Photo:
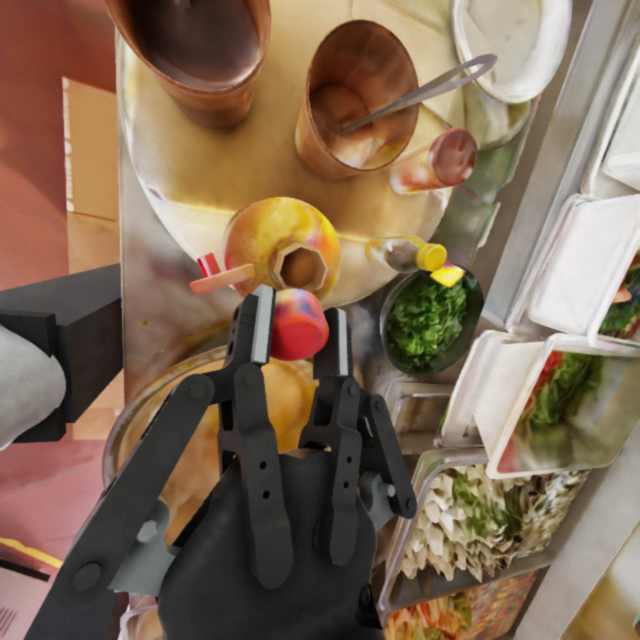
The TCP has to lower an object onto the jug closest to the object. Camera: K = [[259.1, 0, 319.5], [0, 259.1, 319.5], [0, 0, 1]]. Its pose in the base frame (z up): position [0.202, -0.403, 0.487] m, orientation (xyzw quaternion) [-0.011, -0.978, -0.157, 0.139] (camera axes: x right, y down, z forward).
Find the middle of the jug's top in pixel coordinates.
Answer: (303,271)
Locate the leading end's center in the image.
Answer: (289,312)
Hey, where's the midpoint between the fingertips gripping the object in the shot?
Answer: (297,314)
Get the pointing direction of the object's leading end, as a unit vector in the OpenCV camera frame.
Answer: [-0.24, -0.69, 0.68]
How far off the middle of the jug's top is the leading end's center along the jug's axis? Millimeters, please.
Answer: Hard to tell from nearly end-on: probably 0 to 16 mm. A side view would help.
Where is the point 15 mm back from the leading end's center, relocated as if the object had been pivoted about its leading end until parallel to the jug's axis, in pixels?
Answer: (294,321)
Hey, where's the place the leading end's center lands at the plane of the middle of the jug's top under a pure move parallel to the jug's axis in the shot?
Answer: (287,308)
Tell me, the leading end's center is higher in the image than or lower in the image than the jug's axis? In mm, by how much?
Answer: 21.6 mm lower
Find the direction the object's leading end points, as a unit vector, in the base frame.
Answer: [0.00, -0.44, -0.90]
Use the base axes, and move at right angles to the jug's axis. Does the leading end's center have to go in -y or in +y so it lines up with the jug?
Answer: -y
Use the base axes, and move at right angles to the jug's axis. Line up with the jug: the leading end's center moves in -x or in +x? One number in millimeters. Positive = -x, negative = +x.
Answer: 9.8
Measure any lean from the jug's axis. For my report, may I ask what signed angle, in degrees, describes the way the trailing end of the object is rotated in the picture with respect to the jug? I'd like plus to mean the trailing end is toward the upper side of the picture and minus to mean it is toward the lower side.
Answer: -26°
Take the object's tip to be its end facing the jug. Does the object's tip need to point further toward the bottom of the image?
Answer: Yes
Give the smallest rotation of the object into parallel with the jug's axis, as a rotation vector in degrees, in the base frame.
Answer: [26, 0, 0]
